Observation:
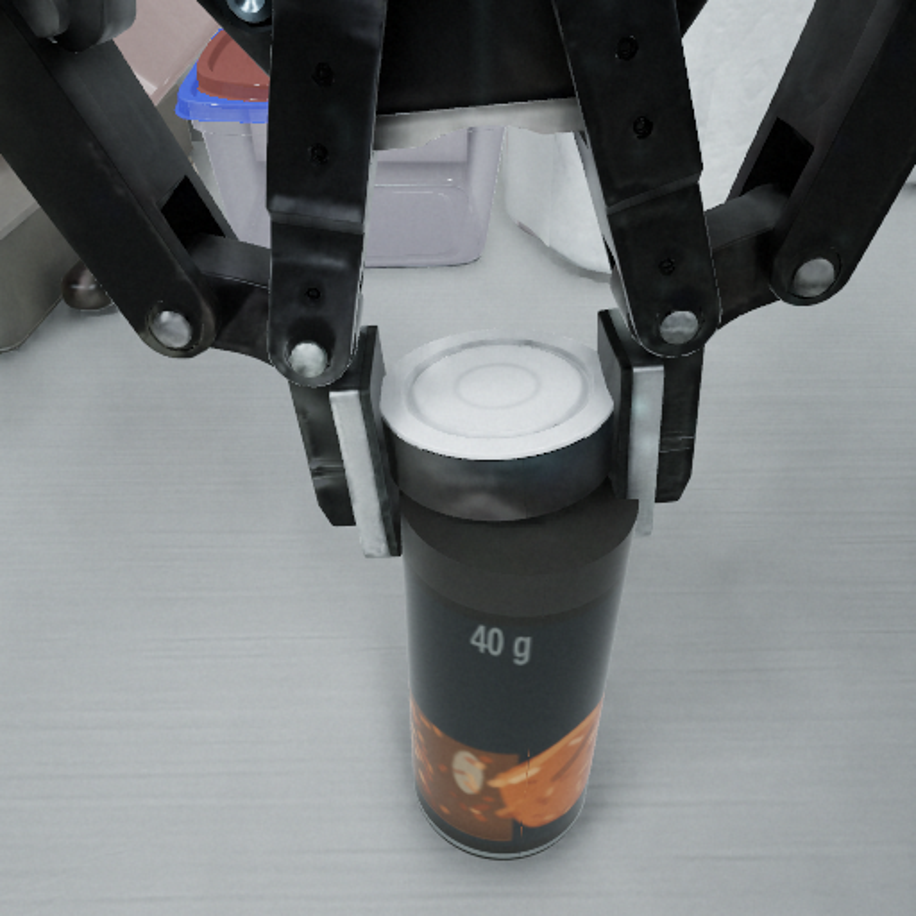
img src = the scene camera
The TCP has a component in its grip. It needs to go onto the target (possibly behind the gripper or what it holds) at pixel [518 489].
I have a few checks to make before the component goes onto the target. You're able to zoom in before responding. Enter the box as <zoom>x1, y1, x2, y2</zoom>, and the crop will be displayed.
<zoom>290, 230, 800, 740</zoom>
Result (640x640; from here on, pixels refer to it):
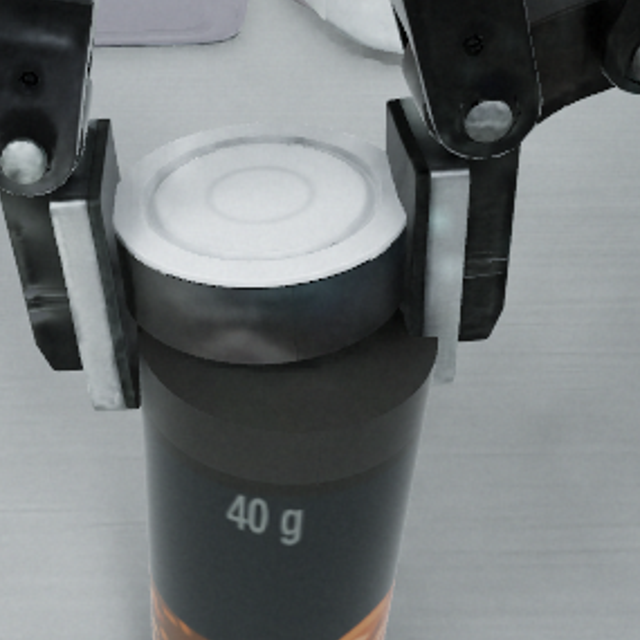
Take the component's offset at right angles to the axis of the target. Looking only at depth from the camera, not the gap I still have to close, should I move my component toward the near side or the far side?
Toward the near side.
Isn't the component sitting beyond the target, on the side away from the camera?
Yes
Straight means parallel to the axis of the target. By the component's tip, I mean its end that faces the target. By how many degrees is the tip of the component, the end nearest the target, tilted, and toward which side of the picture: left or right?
5° to the right
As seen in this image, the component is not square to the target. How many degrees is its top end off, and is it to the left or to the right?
5 degrees, to the left
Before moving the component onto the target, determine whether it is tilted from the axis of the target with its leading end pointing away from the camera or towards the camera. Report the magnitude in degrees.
1° towards
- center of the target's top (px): (286, 324)
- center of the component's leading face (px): (263, 270)
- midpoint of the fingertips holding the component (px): (271, 370)
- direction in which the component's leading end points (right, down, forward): [0.07, 0.81, 0.59]
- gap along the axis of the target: 1.9 mm
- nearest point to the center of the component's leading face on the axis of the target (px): (287, 313)
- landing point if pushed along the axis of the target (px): (263, 281)
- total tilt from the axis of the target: 5°
